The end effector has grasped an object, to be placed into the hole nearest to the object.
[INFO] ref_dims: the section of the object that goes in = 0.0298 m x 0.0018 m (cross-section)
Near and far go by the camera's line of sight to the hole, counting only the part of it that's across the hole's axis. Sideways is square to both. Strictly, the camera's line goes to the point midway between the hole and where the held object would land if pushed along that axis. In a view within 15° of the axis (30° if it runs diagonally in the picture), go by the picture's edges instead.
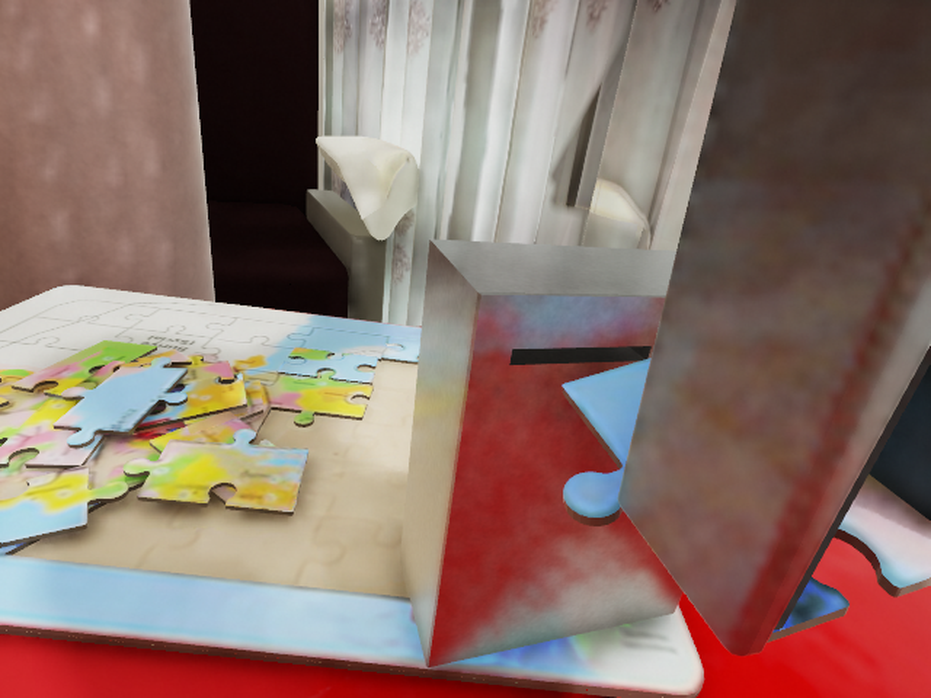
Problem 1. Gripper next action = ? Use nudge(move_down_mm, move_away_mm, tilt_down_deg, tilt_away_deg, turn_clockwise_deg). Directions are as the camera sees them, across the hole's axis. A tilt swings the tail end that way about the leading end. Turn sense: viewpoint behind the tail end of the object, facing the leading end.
nudge(4.9, -4.1, -5, 0, 16)

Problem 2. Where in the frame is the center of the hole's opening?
[583, 355]

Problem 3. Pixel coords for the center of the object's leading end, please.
[632, 364]

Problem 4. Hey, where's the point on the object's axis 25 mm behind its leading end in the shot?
[717, 451]

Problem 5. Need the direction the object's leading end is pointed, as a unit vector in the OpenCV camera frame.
[-0.23, -0.49, 0.84]

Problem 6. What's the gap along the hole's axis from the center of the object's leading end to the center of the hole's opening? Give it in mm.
7 mm

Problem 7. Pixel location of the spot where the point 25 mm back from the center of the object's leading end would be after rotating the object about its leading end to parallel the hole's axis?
[728, 442]

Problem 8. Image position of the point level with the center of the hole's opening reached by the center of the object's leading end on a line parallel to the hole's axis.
[612, 347]
